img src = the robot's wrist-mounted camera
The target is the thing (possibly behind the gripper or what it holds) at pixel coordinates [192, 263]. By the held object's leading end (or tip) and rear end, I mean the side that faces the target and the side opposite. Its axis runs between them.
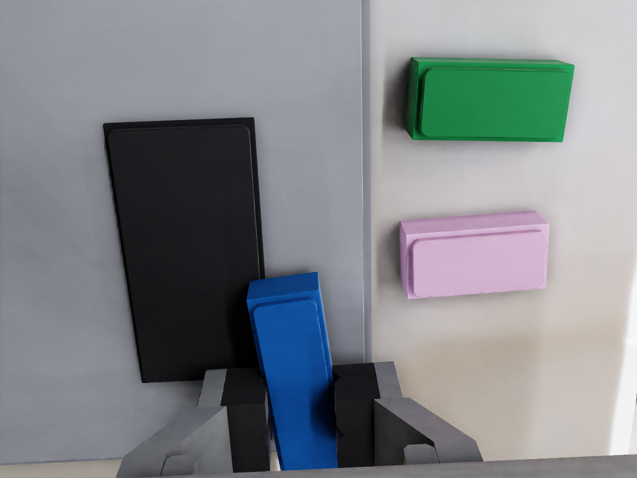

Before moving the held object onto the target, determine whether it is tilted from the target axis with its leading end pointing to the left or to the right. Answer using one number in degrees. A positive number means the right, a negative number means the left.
0.4
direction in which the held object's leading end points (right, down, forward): [-0.02, -0.37, 0.93]
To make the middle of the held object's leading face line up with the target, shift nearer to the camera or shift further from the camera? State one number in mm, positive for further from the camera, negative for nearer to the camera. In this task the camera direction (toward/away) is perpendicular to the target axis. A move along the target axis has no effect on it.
-22.7
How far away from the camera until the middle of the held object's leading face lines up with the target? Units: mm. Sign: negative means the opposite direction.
-22.7
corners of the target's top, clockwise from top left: (104, 130), (249, 124), (267, 378), (142, 384)
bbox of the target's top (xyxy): [104, 124, 267, 384]
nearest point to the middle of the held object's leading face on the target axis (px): (192, 264)
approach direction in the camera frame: [-0.03, -0.36, 0.93]
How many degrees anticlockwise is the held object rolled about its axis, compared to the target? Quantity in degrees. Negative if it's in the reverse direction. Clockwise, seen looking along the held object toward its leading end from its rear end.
6.2
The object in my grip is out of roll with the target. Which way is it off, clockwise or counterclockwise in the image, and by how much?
Counterclockwise, by 6.2°.
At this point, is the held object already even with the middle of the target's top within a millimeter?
yes
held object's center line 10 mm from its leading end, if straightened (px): (299, 389)
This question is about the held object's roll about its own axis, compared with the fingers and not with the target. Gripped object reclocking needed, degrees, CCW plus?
-6.0°
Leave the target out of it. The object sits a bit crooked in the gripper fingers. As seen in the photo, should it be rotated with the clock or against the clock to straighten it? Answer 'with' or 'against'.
with
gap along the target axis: 0.3 mm
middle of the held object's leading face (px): (299, 365)
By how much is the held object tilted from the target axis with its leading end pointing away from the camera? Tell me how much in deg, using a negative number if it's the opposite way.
-0.4
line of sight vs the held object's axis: 32.3°
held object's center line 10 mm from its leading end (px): (299, 389)
